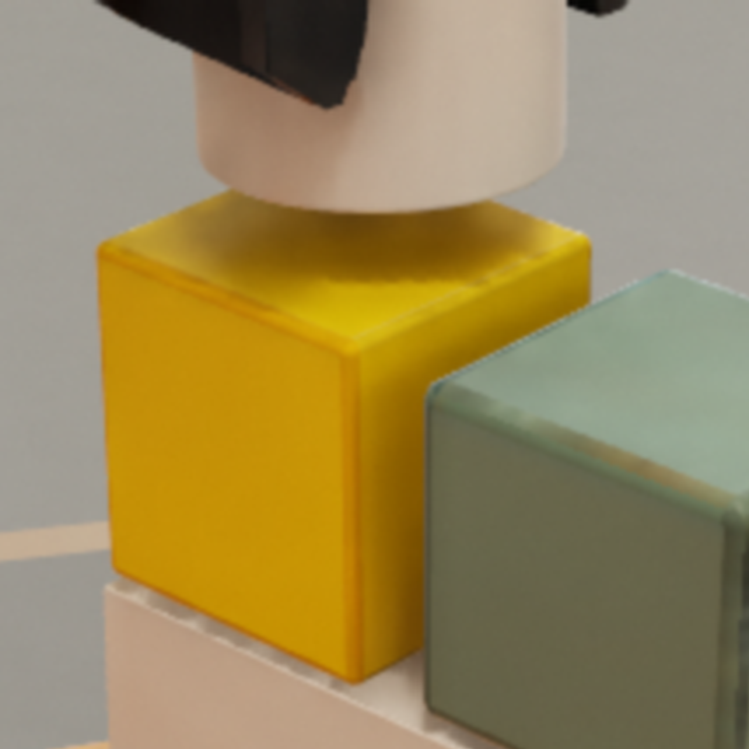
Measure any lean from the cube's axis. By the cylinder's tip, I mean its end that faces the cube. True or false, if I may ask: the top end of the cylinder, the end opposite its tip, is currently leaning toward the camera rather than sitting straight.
False

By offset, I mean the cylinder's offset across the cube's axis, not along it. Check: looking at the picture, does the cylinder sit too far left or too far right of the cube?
Too far right

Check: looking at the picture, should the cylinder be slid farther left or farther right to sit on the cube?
Farther left

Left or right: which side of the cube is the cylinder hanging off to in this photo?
right

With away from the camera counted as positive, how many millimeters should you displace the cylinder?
-3.1 mm

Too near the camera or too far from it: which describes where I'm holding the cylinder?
Too far from it.

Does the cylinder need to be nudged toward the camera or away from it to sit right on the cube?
Toward it
